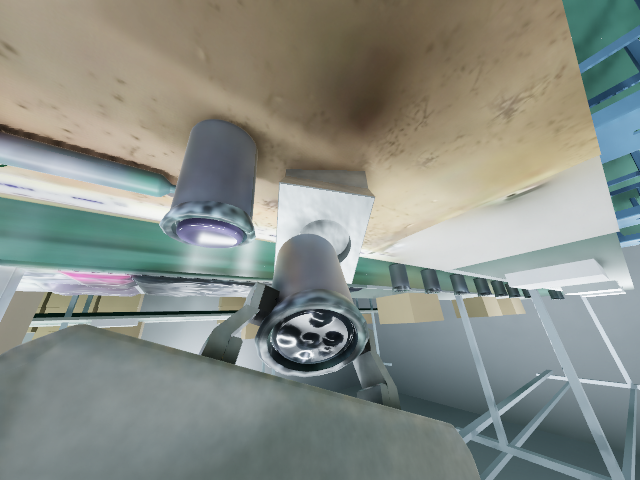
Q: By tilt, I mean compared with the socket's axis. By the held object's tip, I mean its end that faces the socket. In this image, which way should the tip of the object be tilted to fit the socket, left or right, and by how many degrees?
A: Right, 7 degrees
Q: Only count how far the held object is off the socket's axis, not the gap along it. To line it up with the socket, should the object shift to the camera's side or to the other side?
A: the camera's side
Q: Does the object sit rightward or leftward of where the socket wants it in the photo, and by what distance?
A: Leftward, 16 mm
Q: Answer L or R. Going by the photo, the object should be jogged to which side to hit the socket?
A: R
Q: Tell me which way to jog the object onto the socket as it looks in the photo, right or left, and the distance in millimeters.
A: Right, 16 millimeters
